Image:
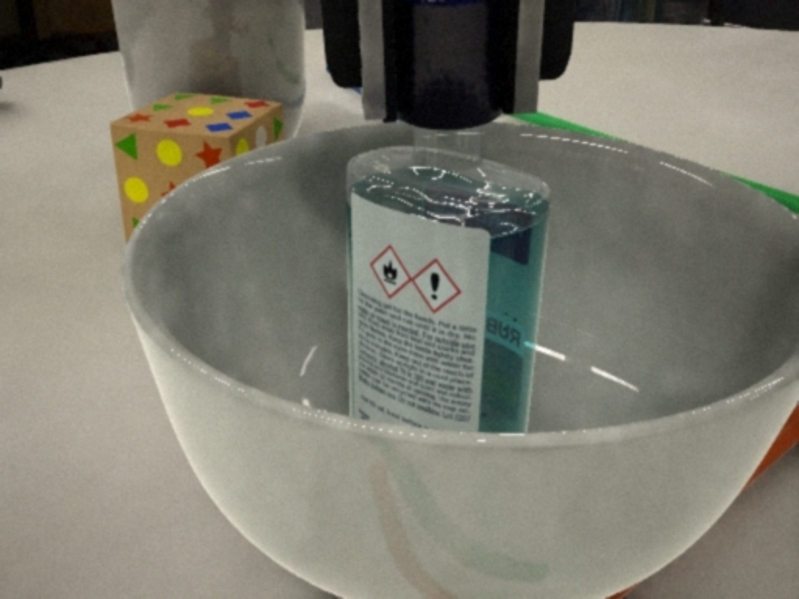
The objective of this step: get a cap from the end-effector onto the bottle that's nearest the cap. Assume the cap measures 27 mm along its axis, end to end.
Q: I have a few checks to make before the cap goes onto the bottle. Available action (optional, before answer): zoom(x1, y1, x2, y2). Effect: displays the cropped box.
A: zoom(360, 0, 610, 250)
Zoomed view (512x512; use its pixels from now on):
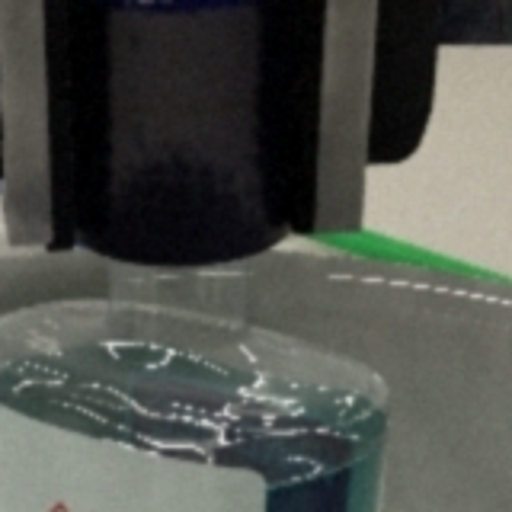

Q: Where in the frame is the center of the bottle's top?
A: (175, 324)

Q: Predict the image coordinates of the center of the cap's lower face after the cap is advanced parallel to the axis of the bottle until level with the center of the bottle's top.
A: (178, 330)

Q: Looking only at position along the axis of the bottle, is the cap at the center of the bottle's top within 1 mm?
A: No

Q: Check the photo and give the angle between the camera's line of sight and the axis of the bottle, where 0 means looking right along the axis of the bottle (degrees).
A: 70.6 degrees

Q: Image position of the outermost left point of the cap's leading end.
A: (69, 224)

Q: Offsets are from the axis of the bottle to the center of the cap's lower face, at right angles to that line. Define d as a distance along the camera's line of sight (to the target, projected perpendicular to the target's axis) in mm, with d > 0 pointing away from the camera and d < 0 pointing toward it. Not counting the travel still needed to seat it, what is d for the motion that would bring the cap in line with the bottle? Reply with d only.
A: 1.8

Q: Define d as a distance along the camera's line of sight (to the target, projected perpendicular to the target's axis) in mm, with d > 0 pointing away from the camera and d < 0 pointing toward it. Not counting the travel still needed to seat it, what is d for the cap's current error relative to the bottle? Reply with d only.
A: -1.8

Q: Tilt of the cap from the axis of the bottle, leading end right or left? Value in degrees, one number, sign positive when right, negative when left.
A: 2.9

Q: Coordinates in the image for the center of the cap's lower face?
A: (182, 222)

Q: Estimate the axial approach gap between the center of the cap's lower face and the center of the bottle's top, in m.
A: 0.0119 m

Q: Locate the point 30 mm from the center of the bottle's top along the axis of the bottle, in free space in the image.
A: (186, 41)

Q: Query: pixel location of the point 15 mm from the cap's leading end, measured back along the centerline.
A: (180, 80)

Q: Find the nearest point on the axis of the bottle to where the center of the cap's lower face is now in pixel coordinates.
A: (179, 217)

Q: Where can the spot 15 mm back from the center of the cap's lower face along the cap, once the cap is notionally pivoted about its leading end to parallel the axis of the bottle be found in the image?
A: (188, 76)

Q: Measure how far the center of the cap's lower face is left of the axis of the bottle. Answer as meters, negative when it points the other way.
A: -0.0003

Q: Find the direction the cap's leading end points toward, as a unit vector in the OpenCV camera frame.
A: [0.05, 0.82, 0.57]

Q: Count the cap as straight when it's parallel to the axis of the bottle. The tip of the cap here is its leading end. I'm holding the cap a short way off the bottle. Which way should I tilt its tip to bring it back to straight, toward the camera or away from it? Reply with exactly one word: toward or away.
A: toward

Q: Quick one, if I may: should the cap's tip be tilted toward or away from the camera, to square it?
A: Toward
